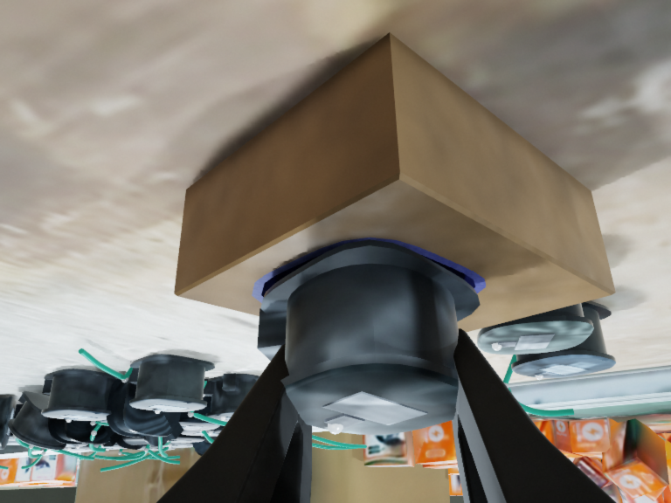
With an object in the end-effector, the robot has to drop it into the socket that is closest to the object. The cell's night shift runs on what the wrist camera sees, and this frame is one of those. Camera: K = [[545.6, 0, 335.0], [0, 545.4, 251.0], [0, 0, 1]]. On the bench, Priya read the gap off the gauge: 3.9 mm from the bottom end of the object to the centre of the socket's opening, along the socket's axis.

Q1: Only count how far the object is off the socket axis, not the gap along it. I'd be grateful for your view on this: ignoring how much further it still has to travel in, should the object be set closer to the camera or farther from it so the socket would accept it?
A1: farther
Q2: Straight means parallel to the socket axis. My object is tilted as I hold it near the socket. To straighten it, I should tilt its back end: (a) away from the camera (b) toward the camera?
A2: a
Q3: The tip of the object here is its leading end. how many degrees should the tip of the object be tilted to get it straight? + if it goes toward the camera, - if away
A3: +9°
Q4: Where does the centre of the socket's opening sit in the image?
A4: [362, 291]
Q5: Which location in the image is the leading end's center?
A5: [363, 302]
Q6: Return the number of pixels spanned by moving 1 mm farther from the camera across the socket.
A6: 1.7
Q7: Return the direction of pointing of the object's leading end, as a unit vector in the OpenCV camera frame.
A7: [-0.01, -0.84, 0.55]
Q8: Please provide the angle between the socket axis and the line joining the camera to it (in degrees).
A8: 70°
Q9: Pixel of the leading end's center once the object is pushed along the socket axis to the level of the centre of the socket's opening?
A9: [363, 284]
